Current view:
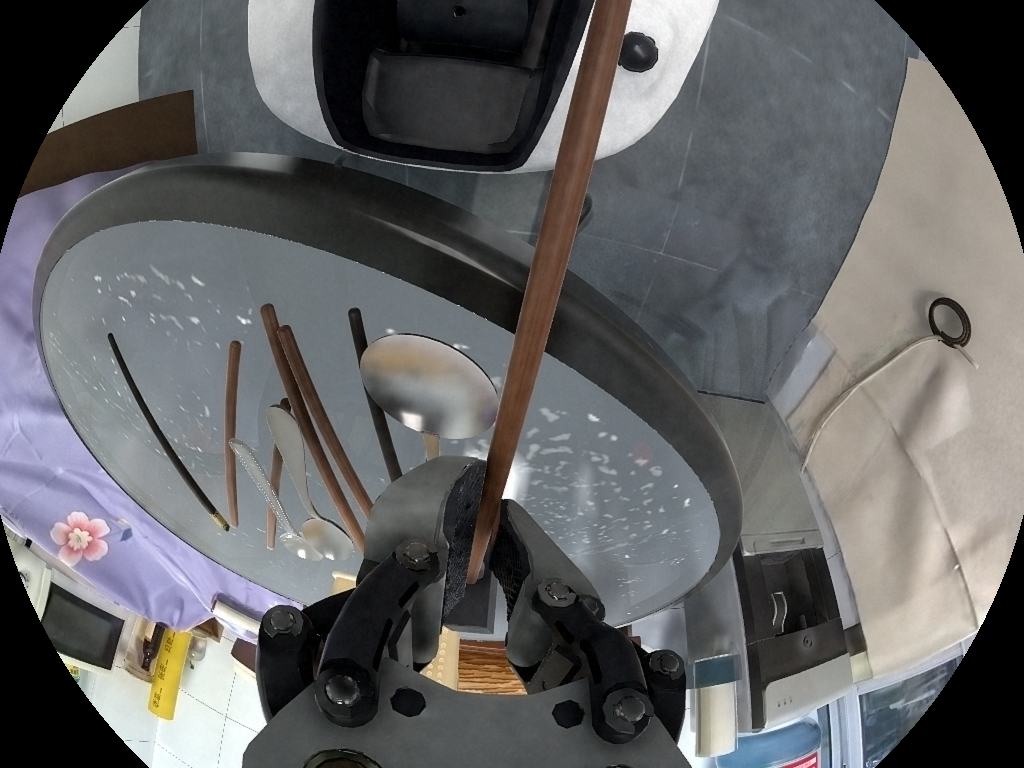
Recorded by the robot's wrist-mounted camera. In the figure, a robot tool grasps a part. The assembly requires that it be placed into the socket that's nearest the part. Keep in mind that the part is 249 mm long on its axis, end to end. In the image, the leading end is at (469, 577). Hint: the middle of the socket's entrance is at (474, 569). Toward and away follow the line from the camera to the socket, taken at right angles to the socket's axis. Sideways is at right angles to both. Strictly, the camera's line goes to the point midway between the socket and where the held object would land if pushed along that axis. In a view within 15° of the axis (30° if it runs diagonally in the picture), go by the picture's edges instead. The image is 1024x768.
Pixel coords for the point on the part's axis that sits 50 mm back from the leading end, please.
(481, 531)
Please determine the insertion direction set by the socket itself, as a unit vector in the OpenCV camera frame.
[0.09, 0.73, 0.67]
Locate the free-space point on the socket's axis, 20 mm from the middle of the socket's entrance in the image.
(466, 556)
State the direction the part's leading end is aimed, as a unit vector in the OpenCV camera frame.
[-0.18, 0.77, 0.61]
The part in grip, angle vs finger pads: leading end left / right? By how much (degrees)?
0 degrees
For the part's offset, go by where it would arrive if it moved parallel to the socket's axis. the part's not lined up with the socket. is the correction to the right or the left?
to the right
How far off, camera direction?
4 mm too close to the camera.
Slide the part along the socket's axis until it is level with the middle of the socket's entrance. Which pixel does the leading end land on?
(470, 579)
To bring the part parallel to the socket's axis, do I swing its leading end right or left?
Right
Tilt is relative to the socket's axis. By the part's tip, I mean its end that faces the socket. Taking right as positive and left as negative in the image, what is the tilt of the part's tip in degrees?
-16°
